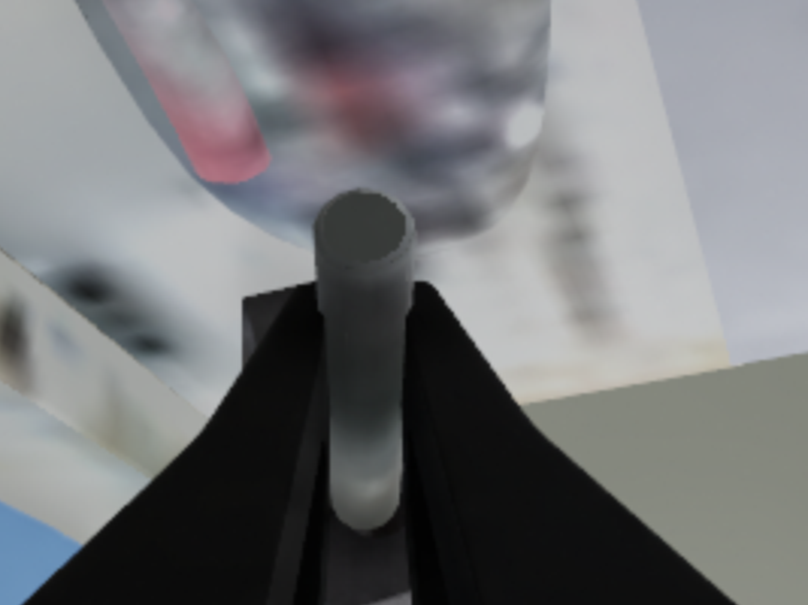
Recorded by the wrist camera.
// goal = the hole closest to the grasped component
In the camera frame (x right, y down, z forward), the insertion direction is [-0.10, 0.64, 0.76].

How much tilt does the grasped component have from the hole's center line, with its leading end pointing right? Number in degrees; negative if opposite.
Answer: 5

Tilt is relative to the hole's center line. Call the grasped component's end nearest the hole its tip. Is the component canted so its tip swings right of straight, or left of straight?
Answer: Right

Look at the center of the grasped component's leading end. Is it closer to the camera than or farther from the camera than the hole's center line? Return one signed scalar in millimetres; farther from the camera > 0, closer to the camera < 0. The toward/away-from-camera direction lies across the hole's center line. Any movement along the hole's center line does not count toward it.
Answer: -0.5

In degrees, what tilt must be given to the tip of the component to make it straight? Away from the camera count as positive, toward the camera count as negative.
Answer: -2°

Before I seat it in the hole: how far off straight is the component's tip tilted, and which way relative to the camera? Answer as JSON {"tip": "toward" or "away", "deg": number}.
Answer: {"tip": "away", "deg": 2}

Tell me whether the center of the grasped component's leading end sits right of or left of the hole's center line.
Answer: Left

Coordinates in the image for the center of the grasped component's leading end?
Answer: (365, 497)

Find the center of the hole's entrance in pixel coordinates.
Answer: (376, 498)

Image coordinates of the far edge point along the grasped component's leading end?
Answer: (373, 465)

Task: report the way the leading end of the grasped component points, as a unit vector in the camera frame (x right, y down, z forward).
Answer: [-0.01, 0.64, 0.77]

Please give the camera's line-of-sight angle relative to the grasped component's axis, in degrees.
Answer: 20°

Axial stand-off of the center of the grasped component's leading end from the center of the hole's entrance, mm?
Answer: 0.6 mm

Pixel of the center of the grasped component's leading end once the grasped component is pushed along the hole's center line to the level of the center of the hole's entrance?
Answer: (364, 499)

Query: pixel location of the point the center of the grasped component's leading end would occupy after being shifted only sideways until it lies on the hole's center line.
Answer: (376, 497)
